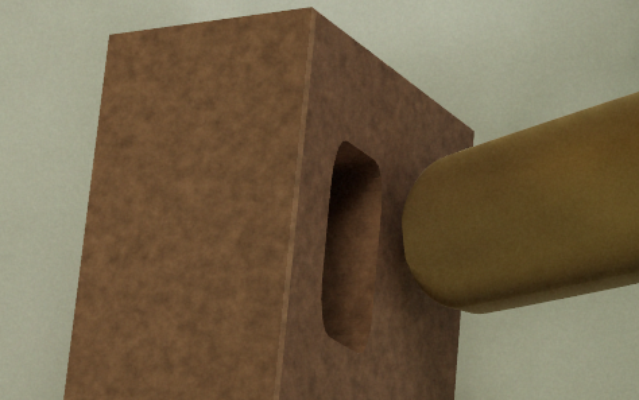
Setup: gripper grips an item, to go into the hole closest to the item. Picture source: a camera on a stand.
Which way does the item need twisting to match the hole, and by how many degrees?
Clockwise, 7.6°
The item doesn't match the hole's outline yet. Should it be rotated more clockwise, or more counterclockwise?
It should be rotated more clockwise.
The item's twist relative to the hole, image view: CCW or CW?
CCW
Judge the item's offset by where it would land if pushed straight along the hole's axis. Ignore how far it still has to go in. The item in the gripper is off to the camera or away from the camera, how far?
Away from the camera, 12.9 mm.
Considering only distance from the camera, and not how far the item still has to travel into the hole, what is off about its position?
It is too far from the camera
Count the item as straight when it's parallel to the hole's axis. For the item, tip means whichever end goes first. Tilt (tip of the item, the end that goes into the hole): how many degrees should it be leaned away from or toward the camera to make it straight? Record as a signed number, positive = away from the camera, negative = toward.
-6.1°
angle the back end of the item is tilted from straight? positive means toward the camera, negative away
+6.1°
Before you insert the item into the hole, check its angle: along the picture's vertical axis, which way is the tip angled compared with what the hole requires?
Down
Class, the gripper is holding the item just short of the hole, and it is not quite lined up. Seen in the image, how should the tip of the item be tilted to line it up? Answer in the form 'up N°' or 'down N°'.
up 9.2°
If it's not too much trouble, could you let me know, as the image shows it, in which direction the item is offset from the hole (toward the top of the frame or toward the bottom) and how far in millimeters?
Toward the bottom of the frame, 0.6 mm
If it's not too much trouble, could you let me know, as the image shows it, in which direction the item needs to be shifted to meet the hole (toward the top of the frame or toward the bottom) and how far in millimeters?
Toward the top of the frame, 0.6 mm
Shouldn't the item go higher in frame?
Yes
